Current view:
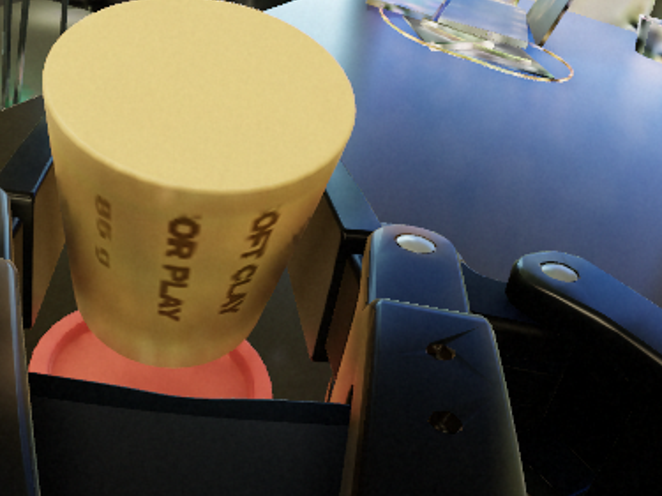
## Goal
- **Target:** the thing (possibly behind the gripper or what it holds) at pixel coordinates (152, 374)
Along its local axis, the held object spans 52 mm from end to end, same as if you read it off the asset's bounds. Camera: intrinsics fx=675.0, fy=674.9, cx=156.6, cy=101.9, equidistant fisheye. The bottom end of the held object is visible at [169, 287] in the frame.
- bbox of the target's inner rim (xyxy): [48, 309, 254, 454]
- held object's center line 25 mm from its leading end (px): [182, 202]
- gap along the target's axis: 25.4 mm

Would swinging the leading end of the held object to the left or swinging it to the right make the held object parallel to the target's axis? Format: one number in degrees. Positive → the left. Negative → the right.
+0.6
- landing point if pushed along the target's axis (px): [152, 375]
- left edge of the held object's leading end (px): [76, 270]

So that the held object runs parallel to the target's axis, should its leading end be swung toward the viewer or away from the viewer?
toward

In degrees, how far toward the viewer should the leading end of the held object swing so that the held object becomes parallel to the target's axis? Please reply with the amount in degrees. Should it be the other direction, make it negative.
+16.8
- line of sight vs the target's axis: 45.1°
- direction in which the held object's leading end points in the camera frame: [-0.08, 0.78, 0.63]
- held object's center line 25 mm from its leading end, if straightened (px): [188, 178]
